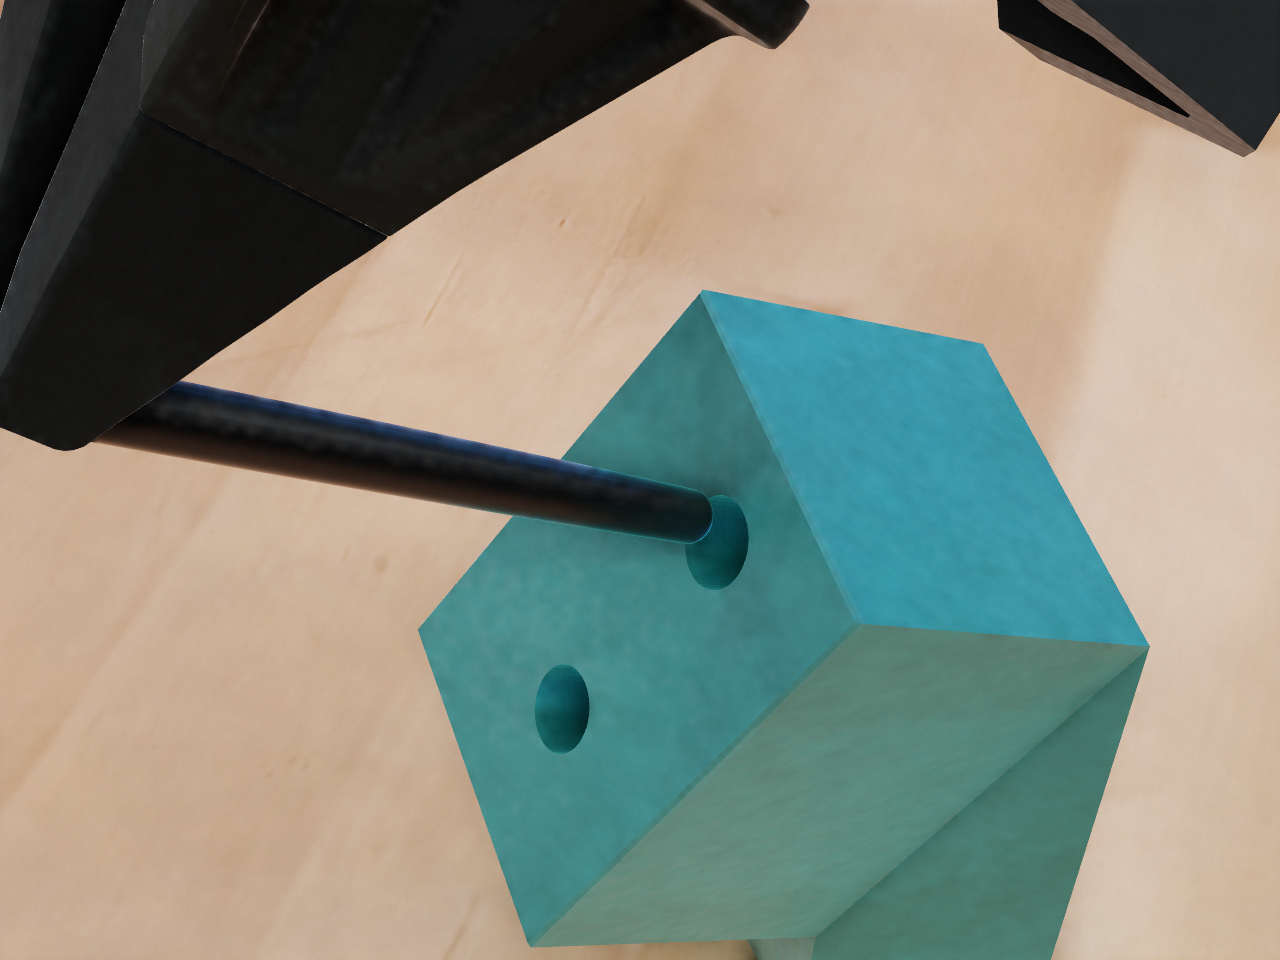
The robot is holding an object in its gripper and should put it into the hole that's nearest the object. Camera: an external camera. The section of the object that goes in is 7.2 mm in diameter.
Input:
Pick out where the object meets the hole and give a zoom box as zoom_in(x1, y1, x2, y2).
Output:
zoom_in(530, 350, 860, 680)
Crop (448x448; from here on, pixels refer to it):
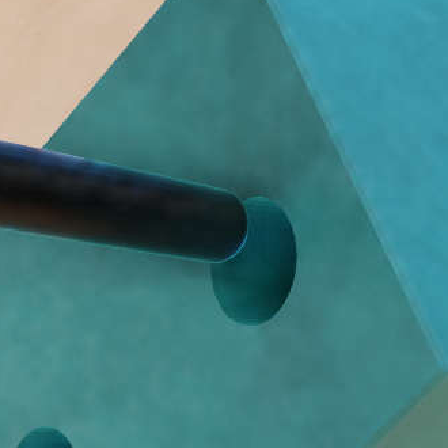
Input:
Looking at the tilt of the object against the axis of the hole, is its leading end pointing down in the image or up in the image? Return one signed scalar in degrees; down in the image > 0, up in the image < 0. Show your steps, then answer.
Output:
Leading end at (231, 228)
20 mm back along its center line: (57, 195)
If it were straight, that would be at (50, 208)
The difference has a component of 13.2 px up in the image
At about 12.03 px/mm, that's 13.2 / 12.03 = 1.1 mm
Its rear end leans asin(1.1 / 20) = 3° that way, so its leading end points down in the image
So: 3
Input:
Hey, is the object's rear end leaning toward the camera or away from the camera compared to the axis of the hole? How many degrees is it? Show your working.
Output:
If it were straight, the object would be seen about 49° from end-on
It's seen about 47° from end-on
Its rear end leans 49 - 47 = 2° toward the camera, so its leading end points away from the camera
So: Toward, 2°
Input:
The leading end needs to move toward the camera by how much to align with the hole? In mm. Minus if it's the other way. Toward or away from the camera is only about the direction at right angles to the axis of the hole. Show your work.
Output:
Leading end at (231, 228), hole at (253, 261)
Gap along the axis ≈ 2.0 mm
Pushed straight in, it lands at (248, 230)
Its miss has a component of 7.7 px away from the camera
Scale that way ≈ 7.52 px/mm
Offset = 7.7 / 7.52 = 1.0 mm
So: 1.0
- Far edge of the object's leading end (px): (207, 226)
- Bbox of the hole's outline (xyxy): [210, 197, 296, 326]
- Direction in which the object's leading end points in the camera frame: [0.74, 0.15, 0.65]
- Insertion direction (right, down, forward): [0.77, 0.09, 0.63]
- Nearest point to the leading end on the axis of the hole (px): (236, 259)
